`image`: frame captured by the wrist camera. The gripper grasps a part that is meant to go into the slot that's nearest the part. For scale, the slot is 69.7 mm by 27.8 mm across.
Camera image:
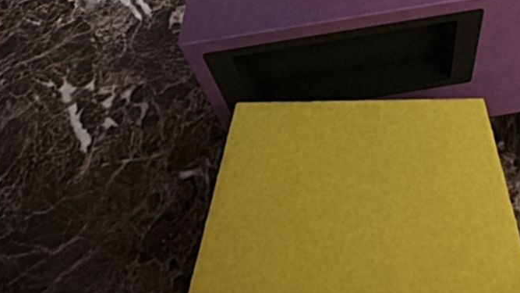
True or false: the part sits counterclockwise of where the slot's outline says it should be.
False.
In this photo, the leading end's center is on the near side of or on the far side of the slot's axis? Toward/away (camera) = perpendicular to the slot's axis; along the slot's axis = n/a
Far side
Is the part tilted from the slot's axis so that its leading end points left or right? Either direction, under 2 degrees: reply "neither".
Right
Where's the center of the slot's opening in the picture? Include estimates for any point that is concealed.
(349, 69)
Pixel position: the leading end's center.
(359, 126)
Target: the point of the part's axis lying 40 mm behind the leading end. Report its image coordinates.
(360, 267)
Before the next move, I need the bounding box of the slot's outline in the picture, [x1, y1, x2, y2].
[230, 19, 458, 112]
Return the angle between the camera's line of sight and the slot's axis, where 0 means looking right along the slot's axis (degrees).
47.1 degrees
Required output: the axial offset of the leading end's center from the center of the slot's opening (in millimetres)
21 mm
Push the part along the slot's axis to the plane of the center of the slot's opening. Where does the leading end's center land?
(350, 75)
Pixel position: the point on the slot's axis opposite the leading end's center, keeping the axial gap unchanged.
(359, 120)
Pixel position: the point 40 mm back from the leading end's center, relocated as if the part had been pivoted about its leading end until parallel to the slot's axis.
(385, 266)
